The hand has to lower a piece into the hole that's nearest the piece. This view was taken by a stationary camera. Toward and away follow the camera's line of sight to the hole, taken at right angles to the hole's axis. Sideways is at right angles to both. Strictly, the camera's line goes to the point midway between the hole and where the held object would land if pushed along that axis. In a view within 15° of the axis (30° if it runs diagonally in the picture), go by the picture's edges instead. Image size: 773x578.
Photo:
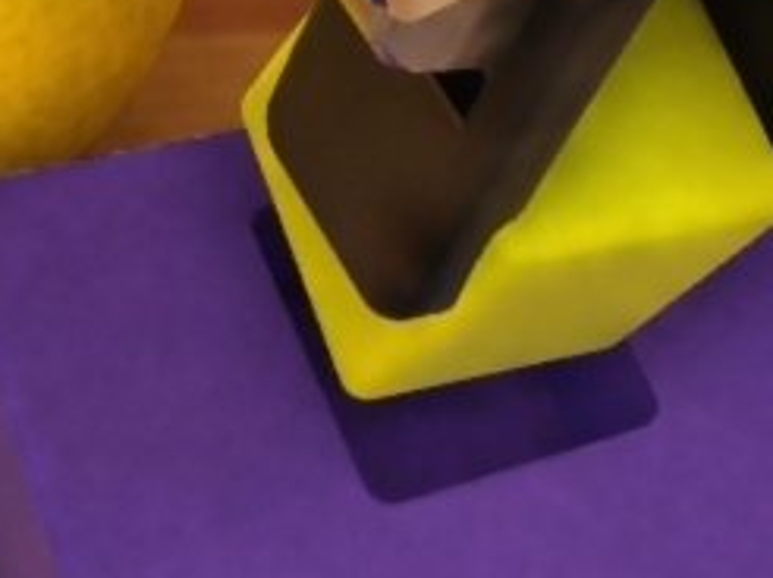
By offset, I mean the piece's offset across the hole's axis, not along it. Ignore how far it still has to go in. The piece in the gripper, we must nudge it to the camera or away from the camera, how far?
To the camera, 1 mm.

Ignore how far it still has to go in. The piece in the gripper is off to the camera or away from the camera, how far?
Away from the camera, 1 mm.

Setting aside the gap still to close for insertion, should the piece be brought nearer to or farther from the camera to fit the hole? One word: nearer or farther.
nearer

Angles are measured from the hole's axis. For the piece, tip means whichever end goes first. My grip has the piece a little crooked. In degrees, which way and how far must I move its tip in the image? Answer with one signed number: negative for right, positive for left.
-10°

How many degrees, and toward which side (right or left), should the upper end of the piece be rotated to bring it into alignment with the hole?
10° to the left

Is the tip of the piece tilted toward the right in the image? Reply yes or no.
no

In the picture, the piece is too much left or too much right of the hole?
Too much left

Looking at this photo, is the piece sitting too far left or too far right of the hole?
It's sitting too far left.
